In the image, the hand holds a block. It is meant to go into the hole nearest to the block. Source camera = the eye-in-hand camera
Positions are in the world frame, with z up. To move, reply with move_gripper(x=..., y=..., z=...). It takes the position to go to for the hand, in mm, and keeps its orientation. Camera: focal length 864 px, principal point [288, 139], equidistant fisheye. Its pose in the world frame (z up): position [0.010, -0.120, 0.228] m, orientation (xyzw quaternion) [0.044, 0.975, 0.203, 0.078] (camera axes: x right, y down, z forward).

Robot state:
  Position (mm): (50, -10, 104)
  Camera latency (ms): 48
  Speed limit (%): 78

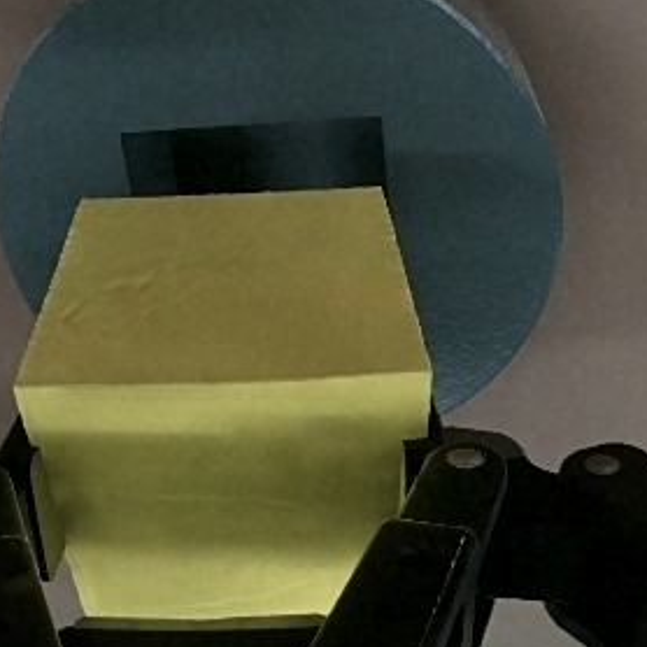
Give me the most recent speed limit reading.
78%
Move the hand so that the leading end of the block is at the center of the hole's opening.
move_gripper(x=50, y=-10, z=72)
